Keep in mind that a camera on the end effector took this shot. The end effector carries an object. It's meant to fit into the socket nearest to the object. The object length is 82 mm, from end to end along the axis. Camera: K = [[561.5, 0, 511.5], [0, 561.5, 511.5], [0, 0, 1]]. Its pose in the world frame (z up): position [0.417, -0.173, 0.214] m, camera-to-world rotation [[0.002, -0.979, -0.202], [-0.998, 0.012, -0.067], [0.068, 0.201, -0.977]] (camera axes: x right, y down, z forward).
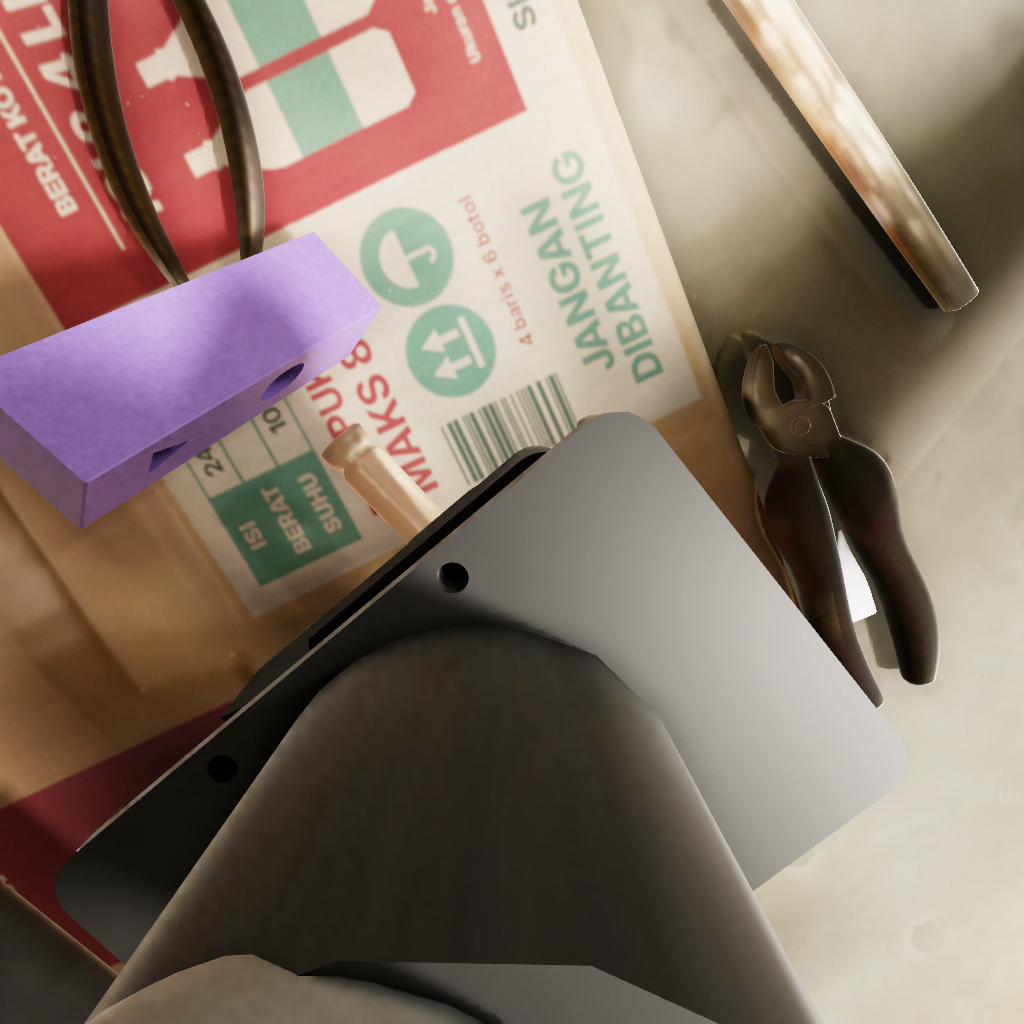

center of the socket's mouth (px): (282, 381)
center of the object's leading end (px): (338, 438)
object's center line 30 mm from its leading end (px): (409, 511)
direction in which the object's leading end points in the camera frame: [-0.67, -0.72, -0.20]
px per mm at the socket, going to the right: 3.6
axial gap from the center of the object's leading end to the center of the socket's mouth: 21.4 mm
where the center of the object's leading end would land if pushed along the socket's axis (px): (284, 383)
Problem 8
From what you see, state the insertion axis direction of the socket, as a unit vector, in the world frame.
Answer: [0.74, 0.67, 0.00]
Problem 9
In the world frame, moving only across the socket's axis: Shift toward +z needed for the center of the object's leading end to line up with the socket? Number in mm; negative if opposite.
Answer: 2.7
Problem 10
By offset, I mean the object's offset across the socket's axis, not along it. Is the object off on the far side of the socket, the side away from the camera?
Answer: Yes
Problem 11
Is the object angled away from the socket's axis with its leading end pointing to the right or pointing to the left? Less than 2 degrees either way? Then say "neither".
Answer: neither
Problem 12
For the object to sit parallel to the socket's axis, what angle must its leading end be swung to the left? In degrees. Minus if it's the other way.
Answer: 0
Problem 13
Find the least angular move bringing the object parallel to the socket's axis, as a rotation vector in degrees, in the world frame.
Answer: [0, 0, 0]
